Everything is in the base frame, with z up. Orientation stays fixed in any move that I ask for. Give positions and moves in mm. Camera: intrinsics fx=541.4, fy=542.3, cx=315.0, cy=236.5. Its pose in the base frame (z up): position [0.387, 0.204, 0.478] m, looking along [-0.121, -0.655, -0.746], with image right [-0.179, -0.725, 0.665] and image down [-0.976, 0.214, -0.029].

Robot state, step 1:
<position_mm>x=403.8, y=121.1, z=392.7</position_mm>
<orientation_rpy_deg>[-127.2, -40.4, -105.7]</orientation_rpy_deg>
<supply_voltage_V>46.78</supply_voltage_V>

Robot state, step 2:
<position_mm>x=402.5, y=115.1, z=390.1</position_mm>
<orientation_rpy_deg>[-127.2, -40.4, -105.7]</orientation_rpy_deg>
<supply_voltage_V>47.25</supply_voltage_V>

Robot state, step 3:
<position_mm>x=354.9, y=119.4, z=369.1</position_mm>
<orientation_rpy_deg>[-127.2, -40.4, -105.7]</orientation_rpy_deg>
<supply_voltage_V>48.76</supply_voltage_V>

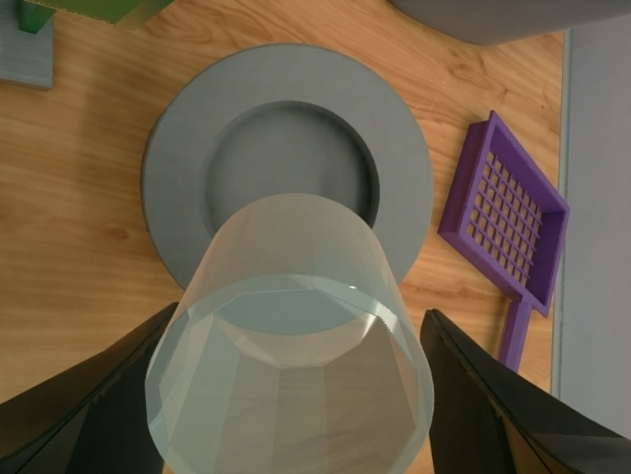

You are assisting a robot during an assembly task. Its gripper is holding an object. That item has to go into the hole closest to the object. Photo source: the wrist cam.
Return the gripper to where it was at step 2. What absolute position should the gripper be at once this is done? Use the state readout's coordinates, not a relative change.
x=402.5, y=115.1, z=390.1

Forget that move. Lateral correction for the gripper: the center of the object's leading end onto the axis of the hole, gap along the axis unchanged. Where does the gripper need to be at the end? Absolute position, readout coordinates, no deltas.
x=382.9, y=117.2, z=371.0

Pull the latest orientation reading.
[-127.2, -40.4, -105.7]
